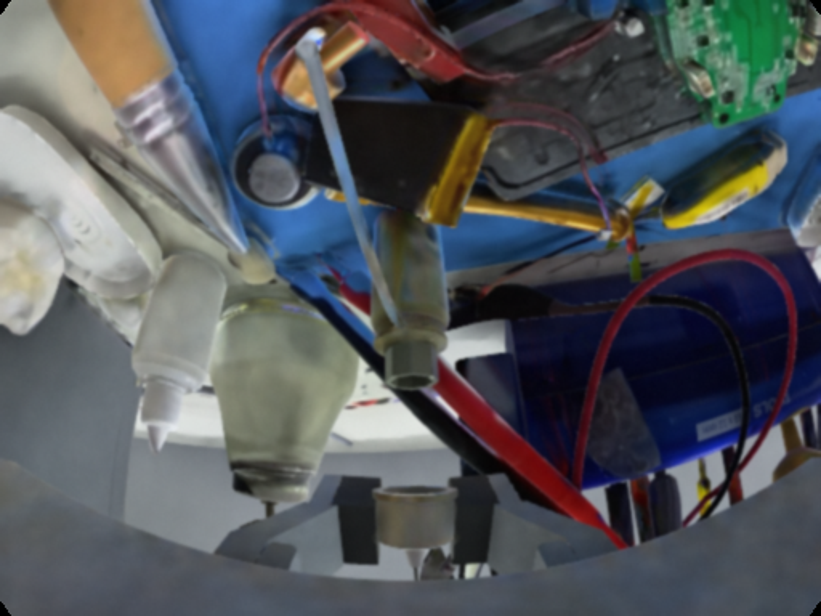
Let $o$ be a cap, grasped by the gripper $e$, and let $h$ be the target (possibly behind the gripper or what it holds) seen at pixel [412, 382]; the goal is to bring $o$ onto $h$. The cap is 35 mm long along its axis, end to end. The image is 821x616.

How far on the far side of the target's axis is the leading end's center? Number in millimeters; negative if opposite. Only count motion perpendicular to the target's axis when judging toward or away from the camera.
-2
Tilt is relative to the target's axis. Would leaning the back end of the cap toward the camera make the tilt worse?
No
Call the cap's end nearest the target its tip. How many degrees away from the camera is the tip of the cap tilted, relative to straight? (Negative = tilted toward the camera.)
-7°
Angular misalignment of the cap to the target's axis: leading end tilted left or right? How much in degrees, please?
1 degree right
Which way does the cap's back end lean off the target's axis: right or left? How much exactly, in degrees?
1 degree left
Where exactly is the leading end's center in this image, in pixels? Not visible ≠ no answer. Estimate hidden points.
[414, 490]
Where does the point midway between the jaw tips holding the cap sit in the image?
[414, 497]
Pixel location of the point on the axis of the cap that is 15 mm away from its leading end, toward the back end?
[415, 550]
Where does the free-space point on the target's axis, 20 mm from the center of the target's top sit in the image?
[414, 459]
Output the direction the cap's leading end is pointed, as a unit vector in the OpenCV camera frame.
[-0.01, -0.92, 0.39]
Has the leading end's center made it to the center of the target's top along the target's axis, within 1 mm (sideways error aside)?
No
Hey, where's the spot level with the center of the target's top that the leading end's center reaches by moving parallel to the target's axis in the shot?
[411, 379]
